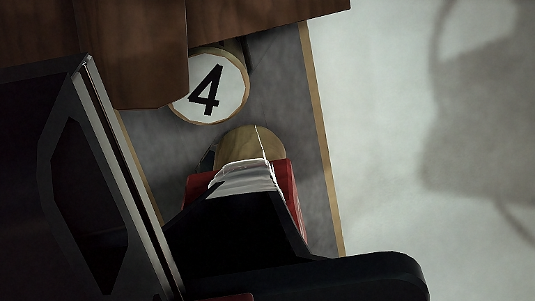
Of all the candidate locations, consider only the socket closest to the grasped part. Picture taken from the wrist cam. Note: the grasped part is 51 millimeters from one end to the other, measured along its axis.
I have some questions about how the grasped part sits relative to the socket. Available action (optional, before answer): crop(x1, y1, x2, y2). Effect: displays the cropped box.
crop(120, 10, 370, 260)
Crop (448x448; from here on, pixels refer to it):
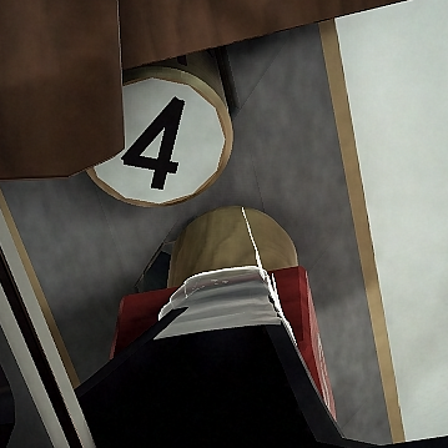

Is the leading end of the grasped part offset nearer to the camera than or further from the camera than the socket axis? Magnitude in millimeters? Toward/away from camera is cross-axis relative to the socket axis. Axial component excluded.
11 mm nearer

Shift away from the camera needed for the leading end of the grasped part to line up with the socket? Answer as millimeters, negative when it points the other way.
11

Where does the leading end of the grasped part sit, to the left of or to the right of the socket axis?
Right

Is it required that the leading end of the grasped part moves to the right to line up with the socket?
No
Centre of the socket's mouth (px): (209, 295)
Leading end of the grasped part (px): (234, 252)
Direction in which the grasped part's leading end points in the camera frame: [-0.01, -0.54, 0.84]
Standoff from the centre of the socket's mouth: 2 mm
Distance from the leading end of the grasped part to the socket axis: 12 mm
